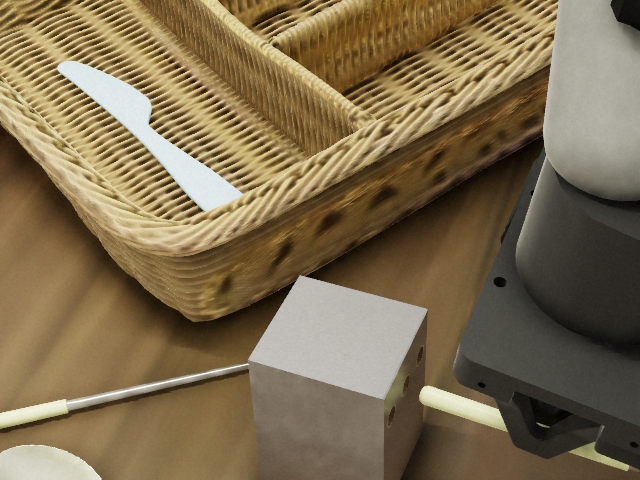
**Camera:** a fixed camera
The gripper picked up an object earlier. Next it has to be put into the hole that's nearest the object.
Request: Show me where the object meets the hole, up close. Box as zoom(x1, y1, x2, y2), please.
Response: zoom(390, 340, 520, 470)
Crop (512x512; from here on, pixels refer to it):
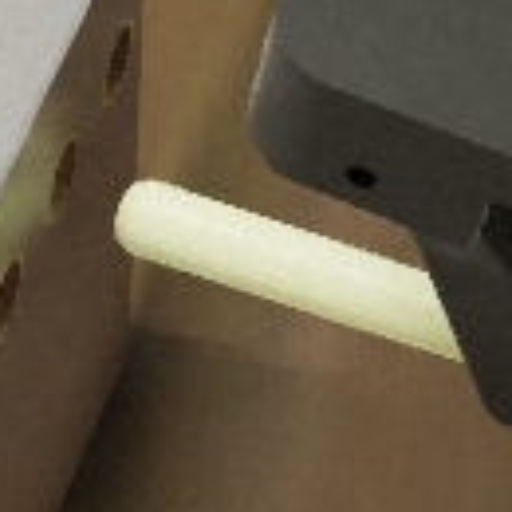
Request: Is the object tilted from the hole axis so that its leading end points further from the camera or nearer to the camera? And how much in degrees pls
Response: Nearer, 3°
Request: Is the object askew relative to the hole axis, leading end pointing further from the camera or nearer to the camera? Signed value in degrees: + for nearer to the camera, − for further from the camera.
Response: +3
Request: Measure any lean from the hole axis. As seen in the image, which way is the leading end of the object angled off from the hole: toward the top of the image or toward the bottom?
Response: top
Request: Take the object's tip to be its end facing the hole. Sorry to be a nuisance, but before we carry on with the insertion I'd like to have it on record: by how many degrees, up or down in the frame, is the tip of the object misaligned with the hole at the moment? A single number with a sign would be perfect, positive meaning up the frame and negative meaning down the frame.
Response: +2°
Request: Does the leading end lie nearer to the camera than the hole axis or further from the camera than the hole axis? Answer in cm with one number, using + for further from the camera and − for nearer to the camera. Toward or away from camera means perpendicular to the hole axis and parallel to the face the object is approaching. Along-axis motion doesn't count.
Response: -0.12
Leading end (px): (120, 209)
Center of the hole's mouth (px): (63, 177)
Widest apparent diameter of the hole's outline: 83 px
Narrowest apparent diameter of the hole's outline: 17 px
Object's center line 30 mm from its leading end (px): (422, 310)
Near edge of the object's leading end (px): (115, 208)
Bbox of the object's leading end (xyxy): [108, 176, 132, 242]
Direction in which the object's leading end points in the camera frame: [-0.92, -0.28, 0.26]
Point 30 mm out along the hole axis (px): (363, 264)
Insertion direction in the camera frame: [-0.92, -0.23, 0.31]
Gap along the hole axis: 0.64 cm
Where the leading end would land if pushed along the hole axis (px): (57, 191)
